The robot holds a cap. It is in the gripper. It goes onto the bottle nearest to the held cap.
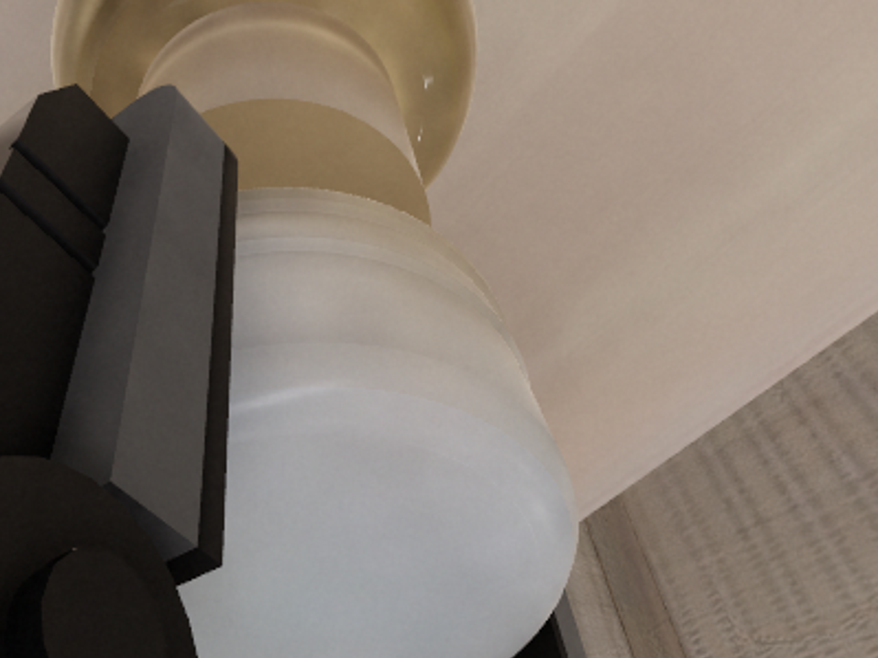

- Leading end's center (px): (271, 395)
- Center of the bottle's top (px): (270, 244)
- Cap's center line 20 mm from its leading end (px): (295, 591)
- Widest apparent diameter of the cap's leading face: 477 px
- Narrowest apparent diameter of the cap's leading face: 361 px
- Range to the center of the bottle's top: 9.6 cm
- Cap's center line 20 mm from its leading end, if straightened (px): (278, 603)
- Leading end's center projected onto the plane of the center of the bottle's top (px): (265, 232)
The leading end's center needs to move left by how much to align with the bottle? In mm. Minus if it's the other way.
0
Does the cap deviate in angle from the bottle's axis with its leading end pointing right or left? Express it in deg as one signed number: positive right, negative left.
-3.6
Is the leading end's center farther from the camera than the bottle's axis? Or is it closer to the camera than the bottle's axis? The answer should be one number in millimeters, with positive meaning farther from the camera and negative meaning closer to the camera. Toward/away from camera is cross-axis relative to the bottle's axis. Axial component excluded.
-2
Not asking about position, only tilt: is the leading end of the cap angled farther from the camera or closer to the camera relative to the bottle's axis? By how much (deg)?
Farther, 3.7°
